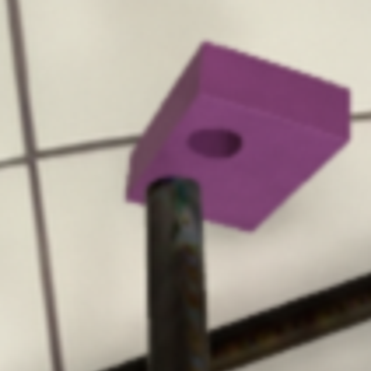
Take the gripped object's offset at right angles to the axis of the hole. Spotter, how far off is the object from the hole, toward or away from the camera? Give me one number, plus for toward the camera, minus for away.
+4 mm
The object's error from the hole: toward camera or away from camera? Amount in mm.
Toward camera, 4 mm.
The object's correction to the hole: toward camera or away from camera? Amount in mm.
Away from camera, 4 mm.
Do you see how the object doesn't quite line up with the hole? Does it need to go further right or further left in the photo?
It needs to go further right.
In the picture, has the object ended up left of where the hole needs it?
Yes
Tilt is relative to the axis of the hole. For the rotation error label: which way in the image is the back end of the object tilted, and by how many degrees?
Right, 6°
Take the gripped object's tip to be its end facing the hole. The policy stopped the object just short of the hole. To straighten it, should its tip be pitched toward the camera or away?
Its tip should be pitched toward the camera.
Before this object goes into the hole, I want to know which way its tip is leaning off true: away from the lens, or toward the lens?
Away from the lens
